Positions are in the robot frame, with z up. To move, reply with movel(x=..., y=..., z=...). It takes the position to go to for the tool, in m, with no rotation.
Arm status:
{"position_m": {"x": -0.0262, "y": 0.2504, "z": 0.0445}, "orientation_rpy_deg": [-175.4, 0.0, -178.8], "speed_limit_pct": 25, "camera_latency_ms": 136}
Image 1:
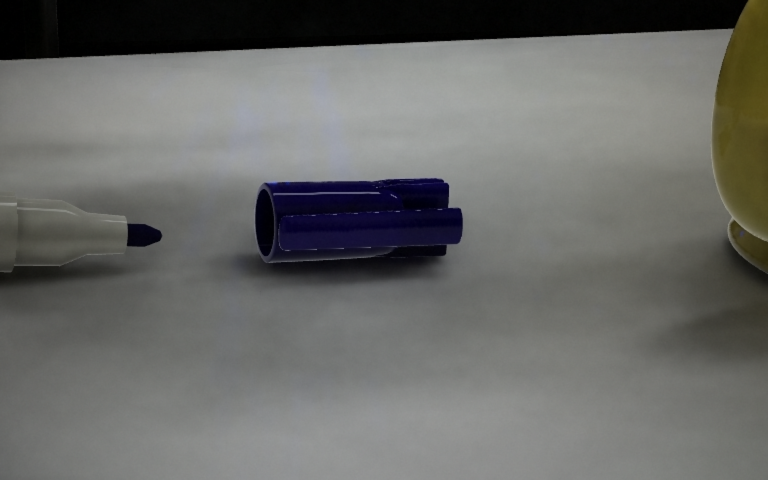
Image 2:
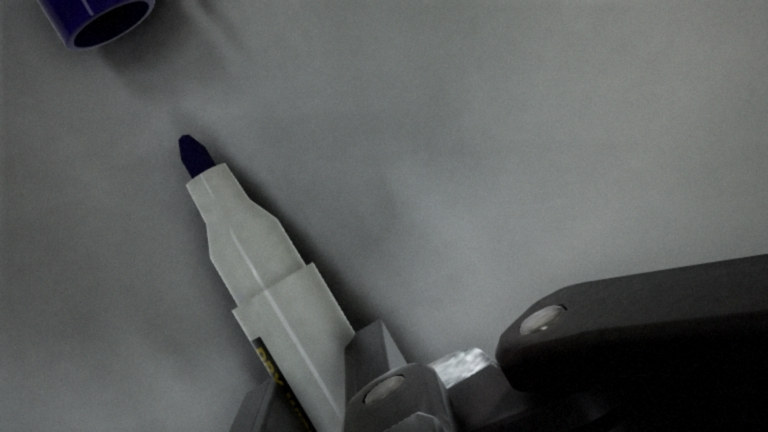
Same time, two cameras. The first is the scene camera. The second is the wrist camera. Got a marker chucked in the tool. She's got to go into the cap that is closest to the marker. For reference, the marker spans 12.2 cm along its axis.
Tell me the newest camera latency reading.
136 ms
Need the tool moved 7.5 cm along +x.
movel(x=0.0488, y=0.2504, z=0.0445)
